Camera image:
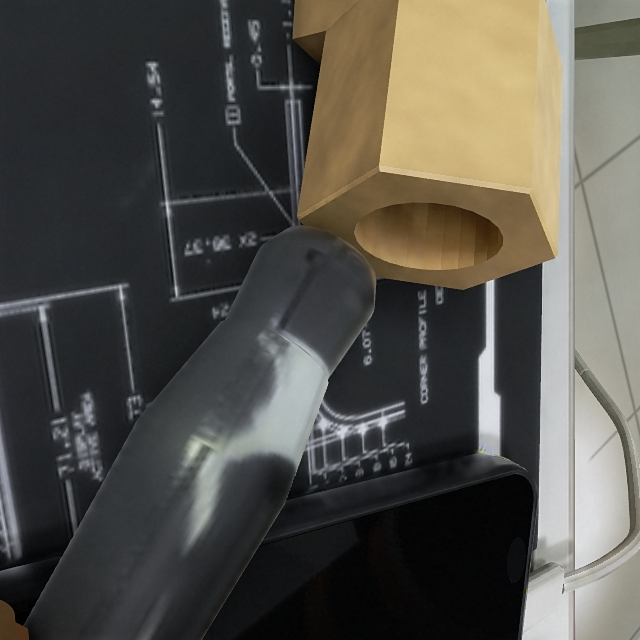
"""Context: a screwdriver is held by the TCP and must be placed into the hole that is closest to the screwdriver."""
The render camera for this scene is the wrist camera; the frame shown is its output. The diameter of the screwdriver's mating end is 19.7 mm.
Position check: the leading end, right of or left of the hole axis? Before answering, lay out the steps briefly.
Leading end at (328, 260), hole at (427, 239)
Gap along the axis ≈ 2.8 mm
Pushed straight in, it lands at (330, 242)
Its miss has a component of 96.0 px left
Scale that way ≈ 7.02 px/mm
Offset = 96.0 / 7.02 = 13.7 mm
So: left

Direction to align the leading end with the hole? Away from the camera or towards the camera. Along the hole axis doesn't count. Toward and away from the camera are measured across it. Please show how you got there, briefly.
Leading end at (328, 260), hole at (427, 239)
Gap along the axis ≈ 2.8 mm
Pushed straight in, it lands at (330, 242)
Its miss has a component of 14.1 px away from the camera
Scale that way ≈ 3.1 px/mm
Offset = 14.1 / 3.1 = 4.5 mm
So: towards

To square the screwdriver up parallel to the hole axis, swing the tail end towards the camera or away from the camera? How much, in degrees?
6° away

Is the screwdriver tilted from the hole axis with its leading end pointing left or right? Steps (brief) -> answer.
Leading end at (328, 260)
50 mm back along its center line: (141, 586)
If it were straight, that would be at (276, 630)
The difference has a component of 134.1 px left
At about 8.23 px/mm, that's 134.1 / 8.23 = 16.3 mm
Its tail end leans asin(16.3 / 50) = 19° that way, so its leading end points right
So: right

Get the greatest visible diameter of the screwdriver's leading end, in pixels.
114

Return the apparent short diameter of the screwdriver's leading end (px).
53

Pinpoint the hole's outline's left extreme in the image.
(354, 231)

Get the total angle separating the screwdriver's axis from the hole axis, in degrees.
20

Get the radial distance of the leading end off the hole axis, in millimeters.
14.4
